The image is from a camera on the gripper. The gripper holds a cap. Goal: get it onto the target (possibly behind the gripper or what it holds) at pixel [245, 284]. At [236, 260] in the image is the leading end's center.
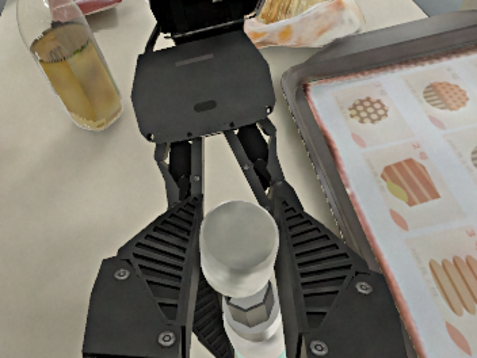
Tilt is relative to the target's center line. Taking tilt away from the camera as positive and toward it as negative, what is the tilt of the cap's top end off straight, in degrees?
-4°
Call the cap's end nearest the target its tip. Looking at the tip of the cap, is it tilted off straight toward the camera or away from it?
Away
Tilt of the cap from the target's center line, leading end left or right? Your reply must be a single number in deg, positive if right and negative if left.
-9
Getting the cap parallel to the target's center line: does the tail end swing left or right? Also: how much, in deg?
9 degrees left
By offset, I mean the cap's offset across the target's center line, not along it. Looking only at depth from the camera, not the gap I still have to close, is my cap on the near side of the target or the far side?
It's on the near side.
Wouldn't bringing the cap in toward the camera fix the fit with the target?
No
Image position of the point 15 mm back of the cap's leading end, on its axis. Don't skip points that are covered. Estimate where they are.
[238, 245]
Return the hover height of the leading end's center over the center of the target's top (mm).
33.7
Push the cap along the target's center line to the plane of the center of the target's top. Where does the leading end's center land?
[245, 290]
